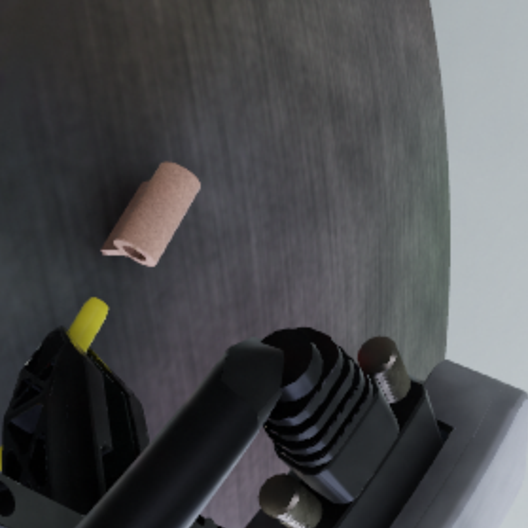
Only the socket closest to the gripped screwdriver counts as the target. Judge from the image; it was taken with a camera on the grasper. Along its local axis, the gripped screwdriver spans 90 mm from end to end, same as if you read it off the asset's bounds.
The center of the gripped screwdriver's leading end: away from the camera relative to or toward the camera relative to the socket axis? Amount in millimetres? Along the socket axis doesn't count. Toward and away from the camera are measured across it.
Can't tell exactly from this view: probably between 4.0 mm toward and 7.0 mm away. I'd look again from closer, or from another side.
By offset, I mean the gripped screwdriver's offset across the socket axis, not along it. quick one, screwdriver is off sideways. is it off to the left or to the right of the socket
to the left
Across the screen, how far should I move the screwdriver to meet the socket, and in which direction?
1.4 mm to the right
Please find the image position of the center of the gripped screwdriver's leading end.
[99, 303]
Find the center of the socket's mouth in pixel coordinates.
[134, 253]
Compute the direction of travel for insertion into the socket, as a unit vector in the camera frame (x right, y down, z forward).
[0.50, -0.84, 0.22]
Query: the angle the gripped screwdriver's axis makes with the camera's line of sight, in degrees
72°
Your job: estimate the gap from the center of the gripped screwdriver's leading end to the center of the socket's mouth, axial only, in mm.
21.1 mm
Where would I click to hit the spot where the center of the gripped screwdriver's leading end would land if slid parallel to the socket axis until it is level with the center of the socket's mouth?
[131, 249]
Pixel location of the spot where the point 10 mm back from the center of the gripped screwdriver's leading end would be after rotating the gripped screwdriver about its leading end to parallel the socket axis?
[84, 329]
